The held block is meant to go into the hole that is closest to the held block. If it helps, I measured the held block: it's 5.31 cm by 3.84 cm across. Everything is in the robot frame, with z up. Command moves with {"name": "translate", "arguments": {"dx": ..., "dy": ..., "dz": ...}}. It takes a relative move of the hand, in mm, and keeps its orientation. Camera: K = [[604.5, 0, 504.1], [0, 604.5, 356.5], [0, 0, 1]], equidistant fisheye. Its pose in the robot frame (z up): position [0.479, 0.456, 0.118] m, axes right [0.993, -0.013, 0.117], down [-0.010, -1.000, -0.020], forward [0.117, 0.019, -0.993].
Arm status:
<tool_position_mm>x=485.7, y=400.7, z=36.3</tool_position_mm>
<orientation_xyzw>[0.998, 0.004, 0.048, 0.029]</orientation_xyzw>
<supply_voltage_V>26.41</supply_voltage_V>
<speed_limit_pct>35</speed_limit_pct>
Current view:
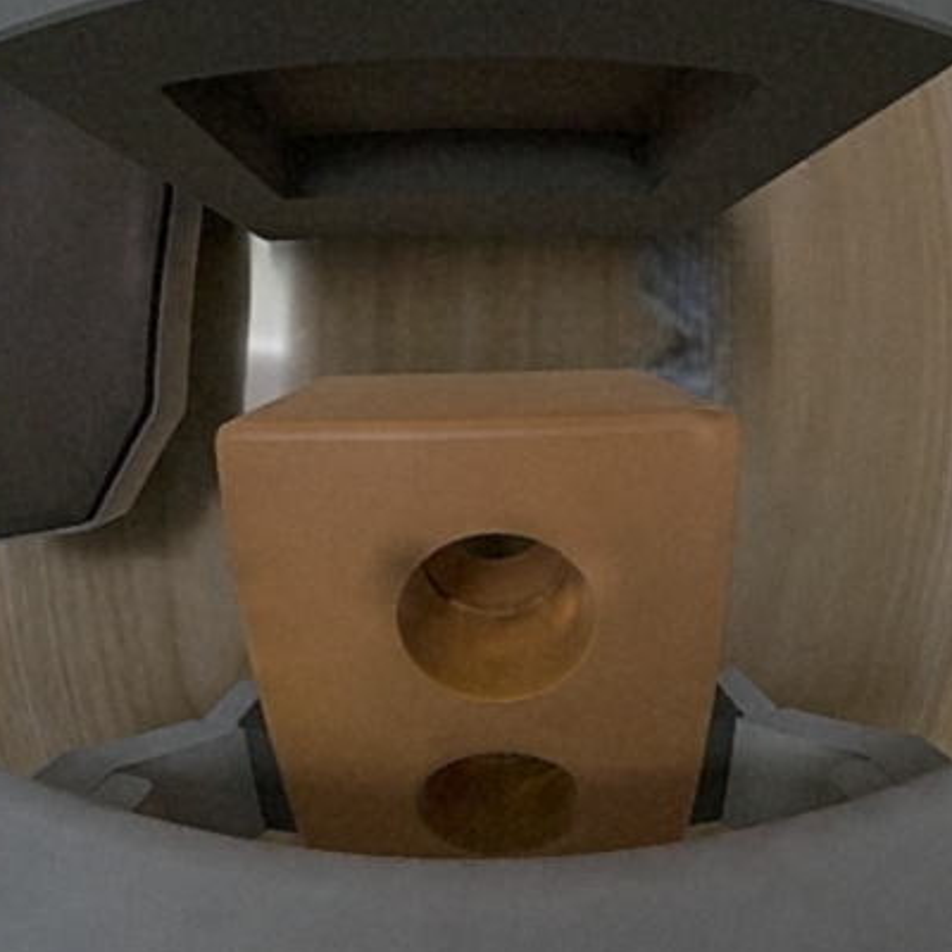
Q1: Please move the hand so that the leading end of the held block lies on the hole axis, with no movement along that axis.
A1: {"name": "translate", "arguments": {"dx": -2.4, "dy": 0.0, "dz": 8.5}}

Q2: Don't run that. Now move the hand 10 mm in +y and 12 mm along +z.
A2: {"name": "translate", "arguments": {"dx": 0.0, "dy": 10.0, "dz": 12.0}}
